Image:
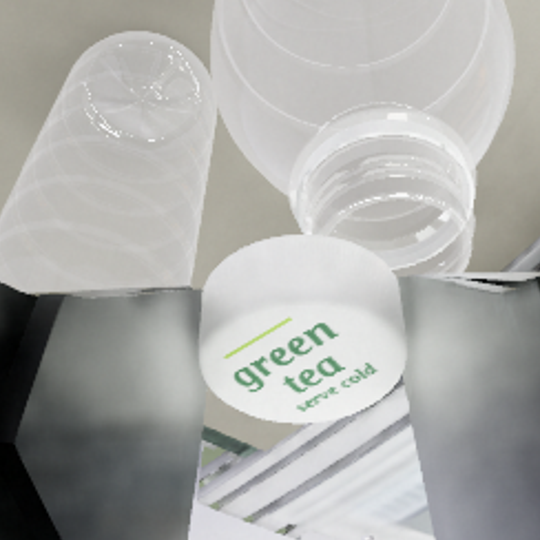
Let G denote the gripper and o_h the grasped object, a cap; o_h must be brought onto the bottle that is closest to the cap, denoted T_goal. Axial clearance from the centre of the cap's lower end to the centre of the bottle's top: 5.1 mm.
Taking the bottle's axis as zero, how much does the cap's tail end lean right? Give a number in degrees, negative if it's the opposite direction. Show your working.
Leading end at x=301, y=306
10 mm back along its center line: x=303, y=356
If it were straight, that would be at x=301, y=355
The difference has a component of 1.5 px right
At about 7.01 px/mm, that's 1.5 / 7.01 = 0.2 mm
Its tail end leans asin(0.2 / 10) = 1° that way, so its leading end points left
Final answer: 1
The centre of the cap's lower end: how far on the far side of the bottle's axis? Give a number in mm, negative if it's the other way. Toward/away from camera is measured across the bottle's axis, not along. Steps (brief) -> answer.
Leading end at x=301, y=306, bottle at x=393, y=255
Gap along the axis ≈ 5.1 mm
Pushed straight on, it lands at x=301, y=283
Its miss has a component of 20.8 px to the far side
Scale that way ≈ 4.61 px/mm
Offset = 20.8 / 4.61 = 4.5 mm
Final answer: 4.5
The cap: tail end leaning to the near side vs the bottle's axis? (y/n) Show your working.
Leading end at x=301, y=306
10 mm back along its center line: x=303, y=356
If it were straight, that would be at x=301, y=355
The difference has a component of 1.2 px to the far side
At about 4.45 px/mm, that's 1.2 / 4.45 = 0.3 mm
Its tail end leans asin(0.3 / 10) = 2° that way, so its leading end points to the near side
Final answer: no
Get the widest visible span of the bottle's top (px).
161
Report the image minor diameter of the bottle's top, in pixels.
116
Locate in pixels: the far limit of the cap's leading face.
x=309, y=367
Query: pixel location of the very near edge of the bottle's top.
x=391, y=191
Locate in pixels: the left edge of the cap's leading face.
x=202, y=312
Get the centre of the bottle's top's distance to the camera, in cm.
12.5 cm
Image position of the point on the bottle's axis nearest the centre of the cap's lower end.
x=396, y=277
